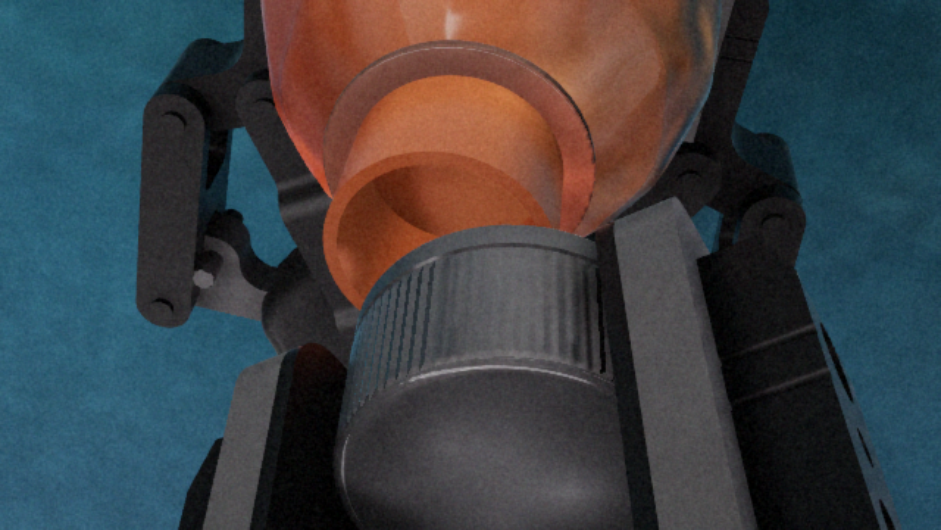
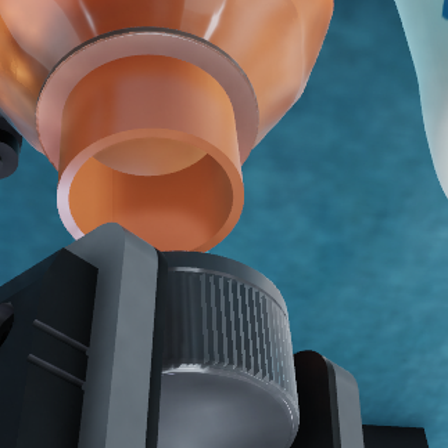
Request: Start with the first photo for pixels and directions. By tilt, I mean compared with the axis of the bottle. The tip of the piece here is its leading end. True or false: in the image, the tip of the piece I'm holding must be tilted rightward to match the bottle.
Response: True
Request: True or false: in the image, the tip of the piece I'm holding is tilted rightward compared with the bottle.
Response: False
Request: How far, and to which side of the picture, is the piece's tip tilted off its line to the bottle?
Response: 4° to the left
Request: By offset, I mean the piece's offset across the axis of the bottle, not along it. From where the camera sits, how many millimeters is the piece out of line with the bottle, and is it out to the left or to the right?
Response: 9 mm, to the right
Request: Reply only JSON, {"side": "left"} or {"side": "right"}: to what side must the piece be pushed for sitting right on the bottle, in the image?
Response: {"side": "left"}
